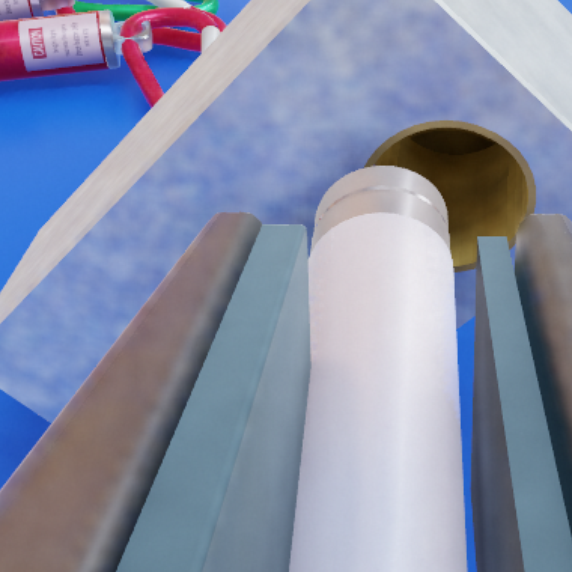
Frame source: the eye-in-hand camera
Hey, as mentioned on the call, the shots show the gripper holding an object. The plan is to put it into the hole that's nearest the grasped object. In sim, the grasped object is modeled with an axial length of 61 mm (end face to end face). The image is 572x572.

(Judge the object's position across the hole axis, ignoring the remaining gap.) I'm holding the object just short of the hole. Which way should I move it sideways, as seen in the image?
Right.
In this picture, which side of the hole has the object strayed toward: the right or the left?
It has strayed toward the left.
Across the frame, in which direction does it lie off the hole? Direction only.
left
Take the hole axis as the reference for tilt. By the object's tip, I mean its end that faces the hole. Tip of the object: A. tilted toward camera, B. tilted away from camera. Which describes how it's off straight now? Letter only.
A
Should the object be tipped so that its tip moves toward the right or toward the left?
Its tip should move toward the right.
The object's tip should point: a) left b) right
b
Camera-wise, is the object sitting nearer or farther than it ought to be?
nearer
